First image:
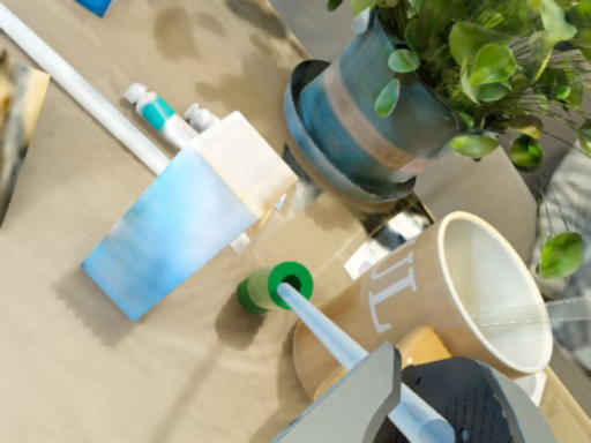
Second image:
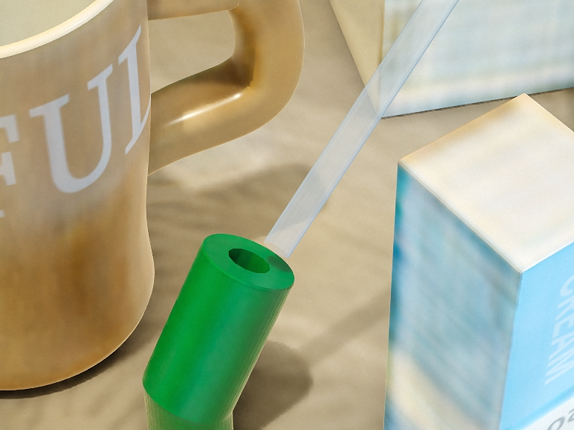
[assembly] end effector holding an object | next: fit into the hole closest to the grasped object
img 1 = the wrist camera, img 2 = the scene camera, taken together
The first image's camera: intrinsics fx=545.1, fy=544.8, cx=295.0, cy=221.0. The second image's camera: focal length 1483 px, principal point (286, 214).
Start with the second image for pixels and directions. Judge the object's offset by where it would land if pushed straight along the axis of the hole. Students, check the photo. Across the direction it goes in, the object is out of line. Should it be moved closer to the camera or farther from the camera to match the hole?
Closer
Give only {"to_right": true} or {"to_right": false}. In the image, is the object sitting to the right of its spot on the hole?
{"to_right": true}
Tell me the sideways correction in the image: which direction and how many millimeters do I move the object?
Left, 5.2 mm
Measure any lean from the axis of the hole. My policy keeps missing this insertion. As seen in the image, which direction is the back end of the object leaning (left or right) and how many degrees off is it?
Right, 8 degrees
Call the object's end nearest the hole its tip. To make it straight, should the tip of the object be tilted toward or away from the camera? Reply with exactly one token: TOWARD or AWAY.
AWAY
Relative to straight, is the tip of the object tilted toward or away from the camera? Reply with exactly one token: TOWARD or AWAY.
TOWARD
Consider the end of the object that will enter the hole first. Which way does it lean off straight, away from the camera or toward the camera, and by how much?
Toward the camera, 11°
